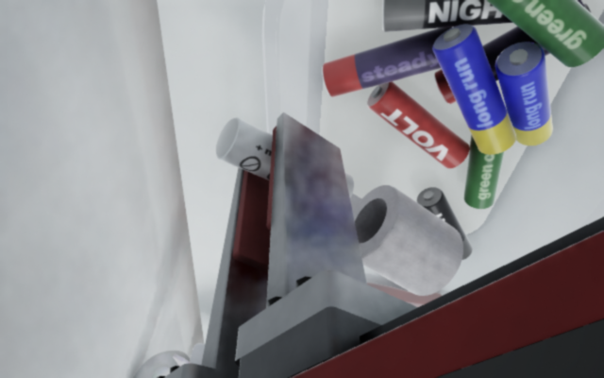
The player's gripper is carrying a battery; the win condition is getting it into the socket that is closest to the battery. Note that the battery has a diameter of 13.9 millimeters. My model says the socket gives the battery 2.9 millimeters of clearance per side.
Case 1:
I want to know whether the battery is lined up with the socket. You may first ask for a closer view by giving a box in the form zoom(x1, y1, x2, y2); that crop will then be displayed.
zoom(250, 90, 460, 300)
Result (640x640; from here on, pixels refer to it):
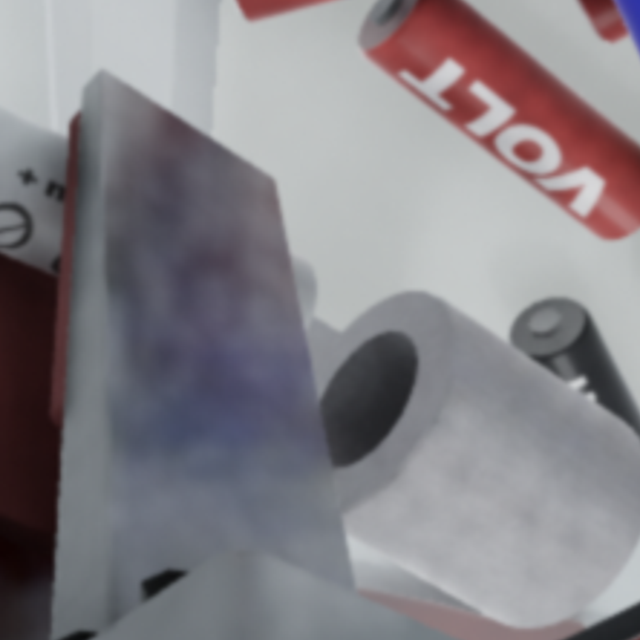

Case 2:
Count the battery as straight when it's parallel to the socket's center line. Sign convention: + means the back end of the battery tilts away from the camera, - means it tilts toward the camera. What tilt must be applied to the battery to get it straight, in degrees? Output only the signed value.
+13

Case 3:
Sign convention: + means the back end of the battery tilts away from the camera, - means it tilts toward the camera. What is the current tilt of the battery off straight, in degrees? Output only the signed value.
-13

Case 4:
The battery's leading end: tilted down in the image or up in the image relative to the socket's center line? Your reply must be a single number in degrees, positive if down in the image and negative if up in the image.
-6

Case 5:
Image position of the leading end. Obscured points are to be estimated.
(288, 313)

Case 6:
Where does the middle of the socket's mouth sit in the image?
(362, 398)

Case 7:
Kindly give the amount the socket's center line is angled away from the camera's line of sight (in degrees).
60°

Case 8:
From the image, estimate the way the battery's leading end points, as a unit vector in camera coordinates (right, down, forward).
[0.78, 0.34, 0.53]

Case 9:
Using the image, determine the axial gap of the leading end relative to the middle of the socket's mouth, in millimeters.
16 mm

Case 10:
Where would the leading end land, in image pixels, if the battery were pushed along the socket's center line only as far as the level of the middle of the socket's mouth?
(388, 376)

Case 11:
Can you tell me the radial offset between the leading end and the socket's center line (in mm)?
5 mm
